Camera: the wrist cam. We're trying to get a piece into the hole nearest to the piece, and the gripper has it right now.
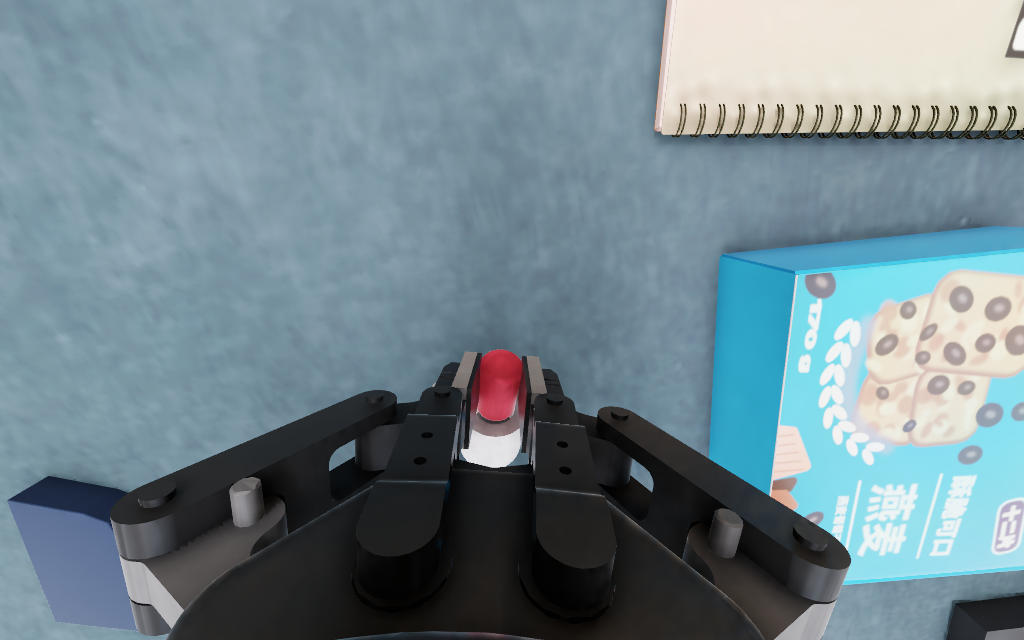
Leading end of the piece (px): [495, 405]
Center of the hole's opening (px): [494, 406]
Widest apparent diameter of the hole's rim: 40 px
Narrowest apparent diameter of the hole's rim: 34 px
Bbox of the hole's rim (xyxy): [474, 390, 514, 424]
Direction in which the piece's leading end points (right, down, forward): [-0.12, 0.73, 0.68]
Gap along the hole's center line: 1 mm
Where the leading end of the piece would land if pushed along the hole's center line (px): [495, 406]
